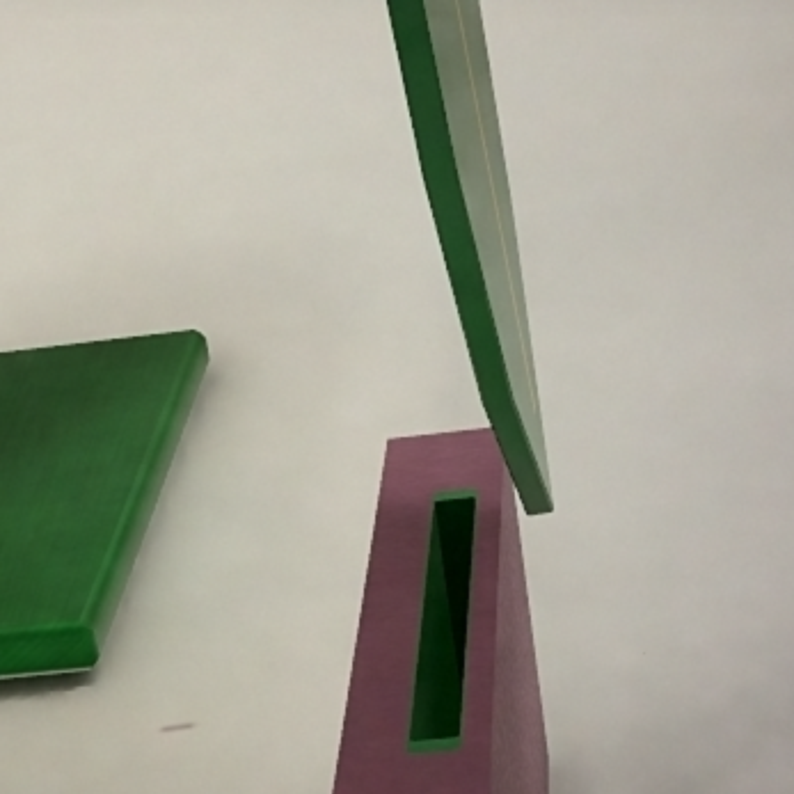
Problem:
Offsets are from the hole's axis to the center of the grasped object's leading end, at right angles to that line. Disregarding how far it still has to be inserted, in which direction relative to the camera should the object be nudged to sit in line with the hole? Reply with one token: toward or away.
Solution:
toward
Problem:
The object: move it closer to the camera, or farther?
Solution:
Closer
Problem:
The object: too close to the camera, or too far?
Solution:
Too far
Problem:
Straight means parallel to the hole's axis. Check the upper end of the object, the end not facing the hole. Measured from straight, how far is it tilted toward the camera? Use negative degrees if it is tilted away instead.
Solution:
4°
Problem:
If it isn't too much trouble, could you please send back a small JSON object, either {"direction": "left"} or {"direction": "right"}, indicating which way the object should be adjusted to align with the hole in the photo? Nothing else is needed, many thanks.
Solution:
{"direction": "left"}
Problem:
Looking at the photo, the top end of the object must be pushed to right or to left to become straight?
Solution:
right
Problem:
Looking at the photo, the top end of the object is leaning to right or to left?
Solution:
left
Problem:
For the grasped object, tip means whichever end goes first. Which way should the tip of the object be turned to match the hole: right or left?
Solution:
Left
